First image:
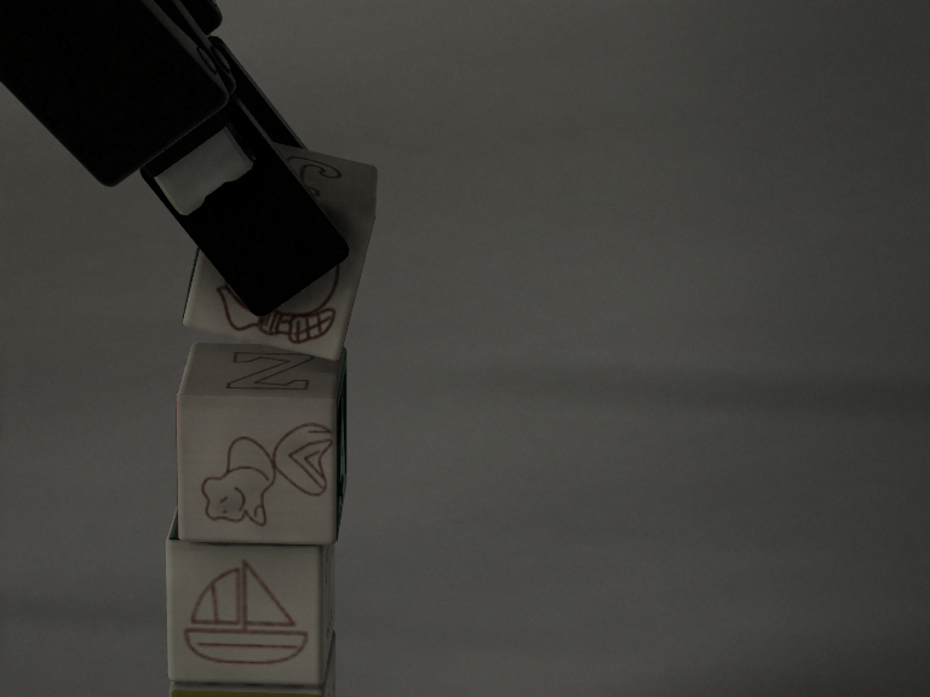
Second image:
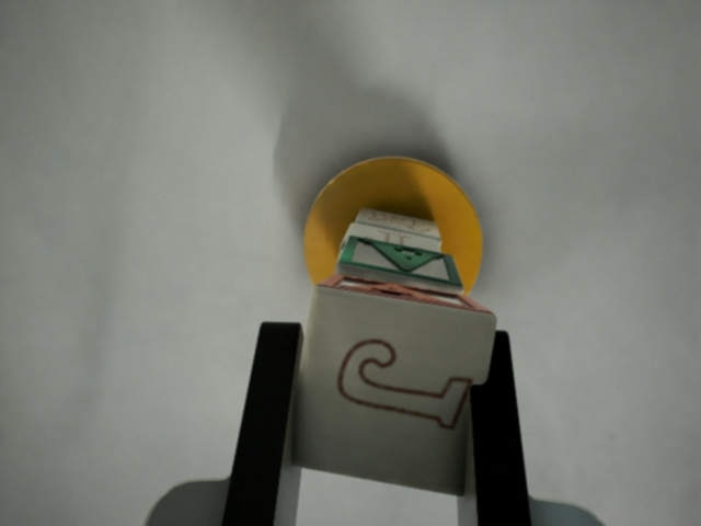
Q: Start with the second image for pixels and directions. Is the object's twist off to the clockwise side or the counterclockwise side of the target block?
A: counterclockwise

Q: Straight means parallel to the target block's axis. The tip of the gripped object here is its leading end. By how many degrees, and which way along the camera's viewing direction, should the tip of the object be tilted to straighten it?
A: 13.1° toward the camera

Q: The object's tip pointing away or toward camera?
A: away
